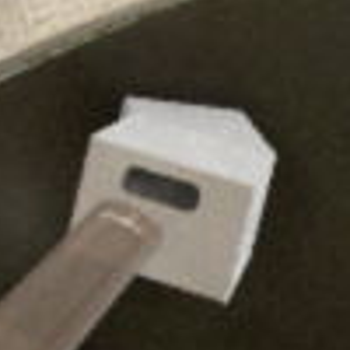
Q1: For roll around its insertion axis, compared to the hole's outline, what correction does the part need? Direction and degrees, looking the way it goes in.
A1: Counterclockwise 13°

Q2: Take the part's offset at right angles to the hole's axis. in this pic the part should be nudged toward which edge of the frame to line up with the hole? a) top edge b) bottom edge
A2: a

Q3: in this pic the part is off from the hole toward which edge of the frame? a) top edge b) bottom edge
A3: b

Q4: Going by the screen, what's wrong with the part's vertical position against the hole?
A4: It's low

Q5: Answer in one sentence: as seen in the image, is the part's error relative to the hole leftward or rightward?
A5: Its error is leftward.
